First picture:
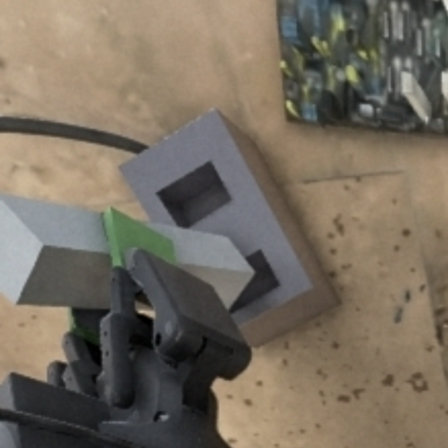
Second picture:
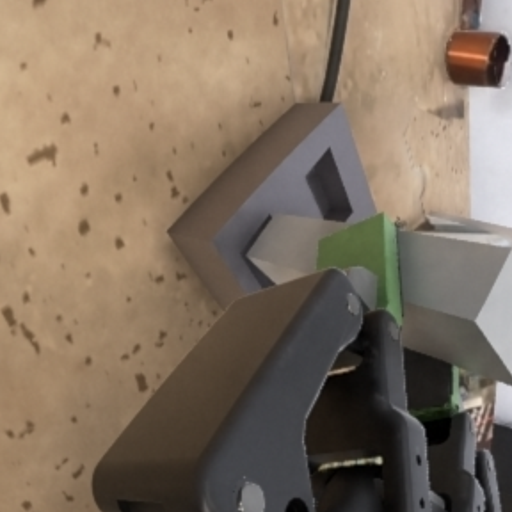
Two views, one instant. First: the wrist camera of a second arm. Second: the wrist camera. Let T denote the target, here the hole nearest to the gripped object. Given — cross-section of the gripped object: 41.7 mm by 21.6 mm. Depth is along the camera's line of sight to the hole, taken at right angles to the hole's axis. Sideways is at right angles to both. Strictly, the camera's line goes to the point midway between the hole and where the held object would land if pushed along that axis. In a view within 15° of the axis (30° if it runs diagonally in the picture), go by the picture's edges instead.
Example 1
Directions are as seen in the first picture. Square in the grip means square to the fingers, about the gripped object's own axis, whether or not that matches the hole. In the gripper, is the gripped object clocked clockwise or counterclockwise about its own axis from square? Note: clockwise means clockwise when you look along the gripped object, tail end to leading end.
counterclockwise
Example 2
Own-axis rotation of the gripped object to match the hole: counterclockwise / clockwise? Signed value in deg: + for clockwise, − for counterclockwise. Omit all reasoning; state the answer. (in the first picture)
7.6
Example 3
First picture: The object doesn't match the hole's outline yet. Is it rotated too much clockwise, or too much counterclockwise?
It's rotated too much counterclockwise.
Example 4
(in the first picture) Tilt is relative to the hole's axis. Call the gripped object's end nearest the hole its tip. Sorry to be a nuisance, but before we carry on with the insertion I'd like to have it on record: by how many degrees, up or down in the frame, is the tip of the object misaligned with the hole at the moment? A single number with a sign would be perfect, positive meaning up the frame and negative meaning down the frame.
+16.6°
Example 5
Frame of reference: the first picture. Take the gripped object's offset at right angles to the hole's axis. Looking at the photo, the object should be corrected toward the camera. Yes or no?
Yes
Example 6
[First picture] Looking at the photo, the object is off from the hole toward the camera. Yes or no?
No
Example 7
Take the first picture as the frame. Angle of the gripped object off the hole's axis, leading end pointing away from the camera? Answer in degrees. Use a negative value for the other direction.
-1.0
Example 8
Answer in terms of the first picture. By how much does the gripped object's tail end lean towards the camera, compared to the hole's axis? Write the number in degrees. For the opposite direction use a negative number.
-1.0
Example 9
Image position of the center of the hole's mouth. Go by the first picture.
(244, 282)
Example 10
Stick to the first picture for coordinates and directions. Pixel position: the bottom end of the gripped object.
(225, 277)
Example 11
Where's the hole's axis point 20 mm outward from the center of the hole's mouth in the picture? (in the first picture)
(218, 269)
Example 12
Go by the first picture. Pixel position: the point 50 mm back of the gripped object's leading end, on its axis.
(144, 268)
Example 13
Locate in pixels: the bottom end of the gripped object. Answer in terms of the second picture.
(290, 264)
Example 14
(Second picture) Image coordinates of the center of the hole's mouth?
(273, 266)
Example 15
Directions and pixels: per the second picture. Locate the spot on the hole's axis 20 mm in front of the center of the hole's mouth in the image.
(308, 275)
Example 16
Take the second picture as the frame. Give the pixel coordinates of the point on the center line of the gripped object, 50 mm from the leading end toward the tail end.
(368, 286)
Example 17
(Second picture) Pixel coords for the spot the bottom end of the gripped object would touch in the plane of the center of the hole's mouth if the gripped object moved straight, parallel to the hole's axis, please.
(271, 260)
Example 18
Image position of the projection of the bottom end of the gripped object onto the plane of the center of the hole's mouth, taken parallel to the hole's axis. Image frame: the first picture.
(239, 284)
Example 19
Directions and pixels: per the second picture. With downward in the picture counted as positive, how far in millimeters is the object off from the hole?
-2 mm
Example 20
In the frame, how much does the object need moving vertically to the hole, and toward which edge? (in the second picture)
2 mm, toward the bottom edge
